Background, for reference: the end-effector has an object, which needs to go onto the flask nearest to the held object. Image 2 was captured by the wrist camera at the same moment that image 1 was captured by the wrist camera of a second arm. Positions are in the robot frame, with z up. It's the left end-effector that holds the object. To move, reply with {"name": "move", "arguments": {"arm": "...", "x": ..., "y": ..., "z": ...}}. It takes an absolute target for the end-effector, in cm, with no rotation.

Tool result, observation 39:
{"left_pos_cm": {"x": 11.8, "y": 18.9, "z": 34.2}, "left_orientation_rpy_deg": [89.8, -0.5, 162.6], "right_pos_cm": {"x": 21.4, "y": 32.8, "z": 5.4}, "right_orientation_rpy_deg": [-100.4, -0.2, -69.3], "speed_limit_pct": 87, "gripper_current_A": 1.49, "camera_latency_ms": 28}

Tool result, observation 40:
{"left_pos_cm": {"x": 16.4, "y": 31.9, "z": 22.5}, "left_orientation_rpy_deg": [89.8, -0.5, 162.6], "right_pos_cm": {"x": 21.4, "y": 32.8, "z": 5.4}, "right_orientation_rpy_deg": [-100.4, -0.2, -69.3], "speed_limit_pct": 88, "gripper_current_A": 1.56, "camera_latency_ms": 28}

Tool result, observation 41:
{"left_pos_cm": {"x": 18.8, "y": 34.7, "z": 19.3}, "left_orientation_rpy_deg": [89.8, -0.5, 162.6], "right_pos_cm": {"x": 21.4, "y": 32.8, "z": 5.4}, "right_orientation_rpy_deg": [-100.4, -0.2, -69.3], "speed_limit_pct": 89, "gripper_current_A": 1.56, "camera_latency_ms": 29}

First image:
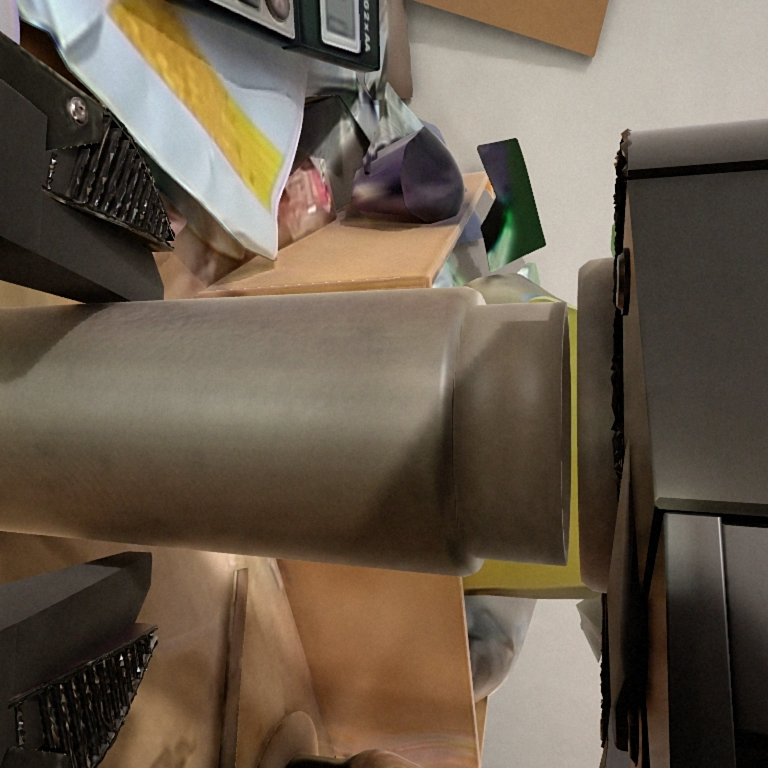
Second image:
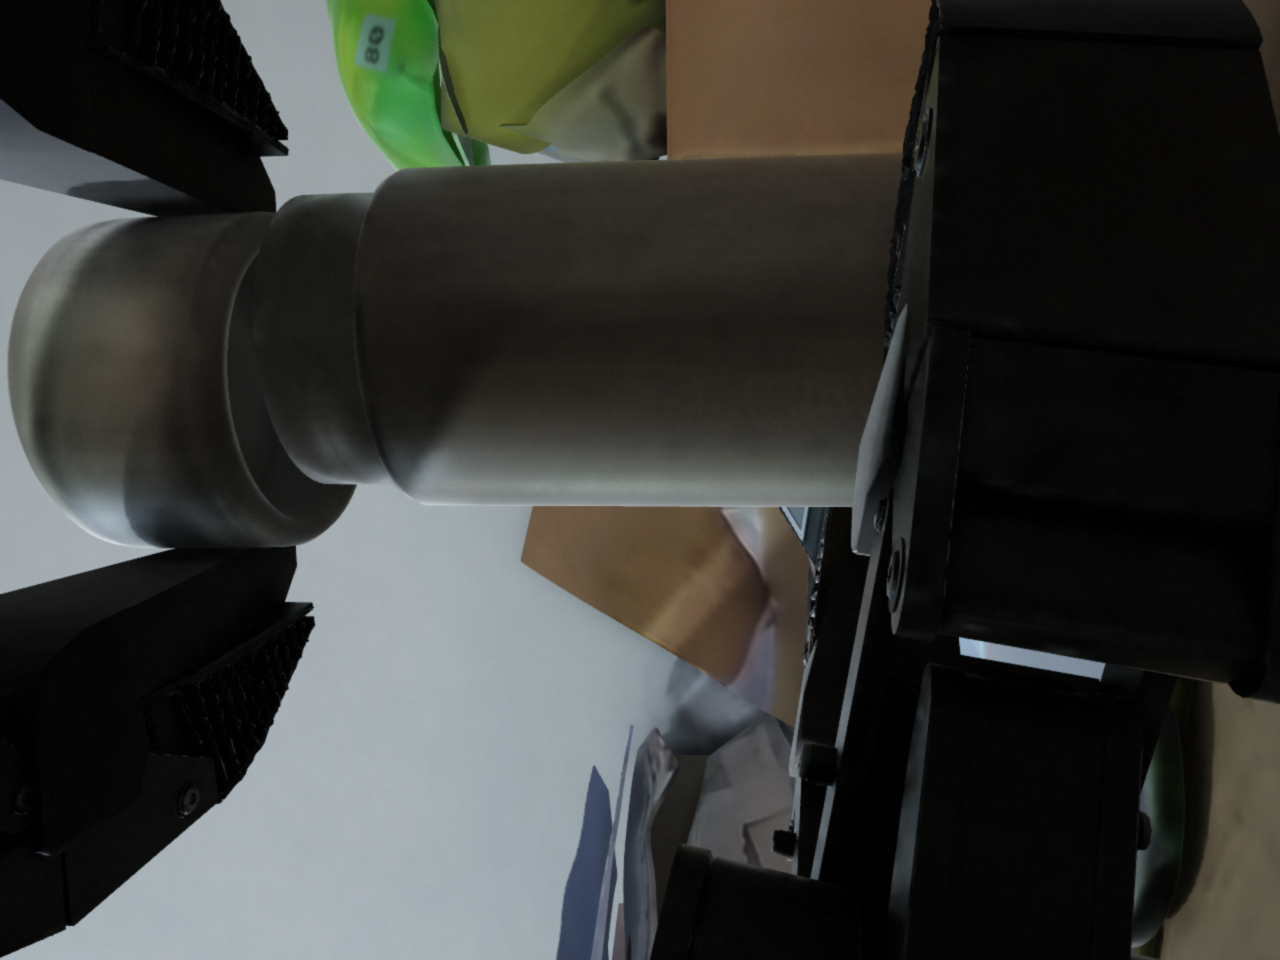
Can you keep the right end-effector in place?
{"name": "move", "arguments": {"arm": "right", "x": 21.4, "y": 32.8, "z": 5.4}}
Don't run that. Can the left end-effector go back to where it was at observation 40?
{"name": "move", "arguments": {"arm": "left", "x": 16.4, "y": 31.9, "z": 22.5}}
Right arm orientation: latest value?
[-100.4, -0.2, -69.3]
